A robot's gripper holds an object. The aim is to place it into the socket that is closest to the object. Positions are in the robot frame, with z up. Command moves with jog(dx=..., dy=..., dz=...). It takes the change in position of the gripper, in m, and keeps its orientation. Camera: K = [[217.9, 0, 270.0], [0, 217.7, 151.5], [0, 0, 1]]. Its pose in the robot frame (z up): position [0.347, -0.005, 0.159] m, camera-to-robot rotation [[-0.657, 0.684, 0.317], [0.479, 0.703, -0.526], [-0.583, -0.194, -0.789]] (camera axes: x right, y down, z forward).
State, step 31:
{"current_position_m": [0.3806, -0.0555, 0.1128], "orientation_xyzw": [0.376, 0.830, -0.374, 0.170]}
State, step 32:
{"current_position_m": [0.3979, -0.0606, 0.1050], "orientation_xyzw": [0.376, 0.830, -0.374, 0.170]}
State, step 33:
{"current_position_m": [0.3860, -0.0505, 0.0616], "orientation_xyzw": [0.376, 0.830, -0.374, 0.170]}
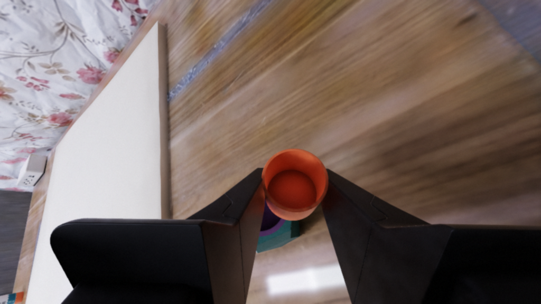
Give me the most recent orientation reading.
[0.376, 0.830, -0.374, 0.170]
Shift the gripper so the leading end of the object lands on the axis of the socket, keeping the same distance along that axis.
jog(dx=0.0117, dy=-0.0147, dz=0.0091)
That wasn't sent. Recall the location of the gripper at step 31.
[0.3806, -0.0555, 0.1128]
